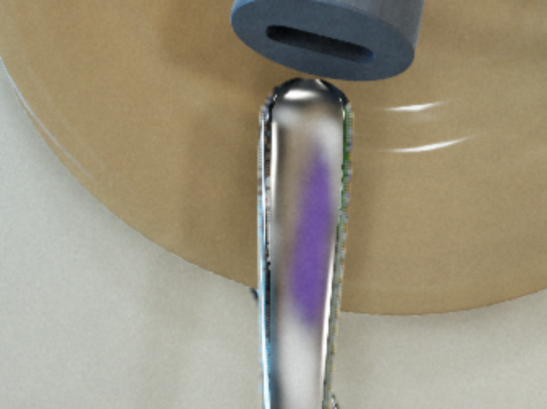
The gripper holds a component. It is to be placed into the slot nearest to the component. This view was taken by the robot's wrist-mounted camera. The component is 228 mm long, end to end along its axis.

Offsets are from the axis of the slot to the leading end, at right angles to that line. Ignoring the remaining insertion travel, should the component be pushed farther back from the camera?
No.
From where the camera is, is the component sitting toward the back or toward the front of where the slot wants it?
back
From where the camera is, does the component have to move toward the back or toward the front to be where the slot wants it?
front
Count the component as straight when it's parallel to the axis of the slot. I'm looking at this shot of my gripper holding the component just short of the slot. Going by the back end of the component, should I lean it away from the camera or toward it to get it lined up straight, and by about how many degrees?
Toward the camera, 3°
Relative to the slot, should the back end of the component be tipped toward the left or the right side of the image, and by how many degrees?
Toward the left side, 11 degrees
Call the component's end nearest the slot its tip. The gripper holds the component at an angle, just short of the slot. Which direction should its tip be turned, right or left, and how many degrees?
Right, 11 degrees
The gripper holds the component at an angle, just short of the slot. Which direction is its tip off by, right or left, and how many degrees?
Left, 11 degrees
